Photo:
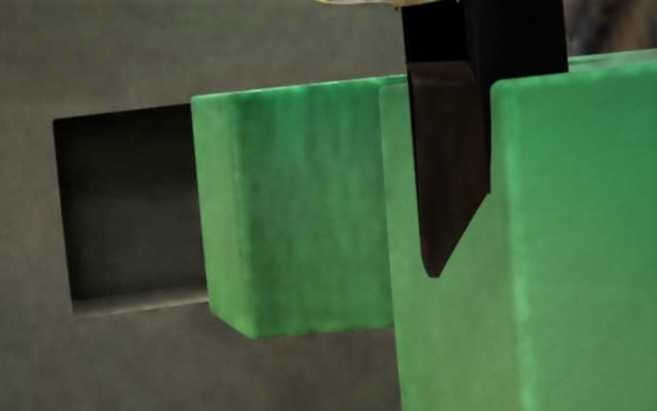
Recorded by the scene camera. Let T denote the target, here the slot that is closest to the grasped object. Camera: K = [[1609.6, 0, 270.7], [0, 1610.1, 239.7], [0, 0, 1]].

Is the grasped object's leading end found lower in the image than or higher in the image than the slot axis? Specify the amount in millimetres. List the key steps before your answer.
Leading end at x=408, y=180, slot at x=259, y=194
Gap along the axis ≈ 31.2 mm
Pushed straight in, it lands at x=359, y=172
Its miss has a component of 20.8 px up in the image
Scale that way ≈ 5.18 px/mm
Offset = 20.8 / 5.18 = 4.0 mm
Final answer: higher, 4.0 mm
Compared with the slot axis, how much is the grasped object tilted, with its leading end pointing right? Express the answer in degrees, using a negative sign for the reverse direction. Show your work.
Leading end at x=408, y=180
50 mm back along its center line: x=510, y=195
If it were straight, that would be at x=511, y=198
The difference has a component of 1.5 px left
At about 6.51 px/mm, that's 1.5 / 6.51 = 0.2 mm
Its rear end leans asin(0.2 / 50) = 0° that way
Final answer: 0
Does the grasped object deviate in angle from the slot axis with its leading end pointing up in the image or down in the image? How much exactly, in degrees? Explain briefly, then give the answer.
Leading end at x=408, y=180
50 mm back along its center line: x=510, y=195
If it were straight, that would be at x=511, y=198
The difference has a component of 3.2 px up in the image
At about 6.89 px/mm, that's 3.2 / 6.89 = 0.5 mm
Its rear end leans asin(0.5 / 50) = 1° that way, so its leading end points down in the image
Final answer: down, 1°
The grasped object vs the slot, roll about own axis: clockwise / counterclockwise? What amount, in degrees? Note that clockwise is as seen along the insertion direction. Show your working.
Across its leading end, its midline runs from x=398, y=74 to x=417, y=285
Matched to the slot, that would run from x=397, y=75 to x=418, y=285
So it's rolled about 0°
Final answer: 0°
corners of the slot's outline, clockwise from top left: x=49, y=117, x=439, y=74, x=457, y=267, x=73, y=319
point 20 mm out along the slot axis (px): x=283, y=201
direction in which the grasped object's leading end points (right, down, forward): [-0.21, -0.08, 0.97]
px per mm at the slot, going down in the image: 5.2
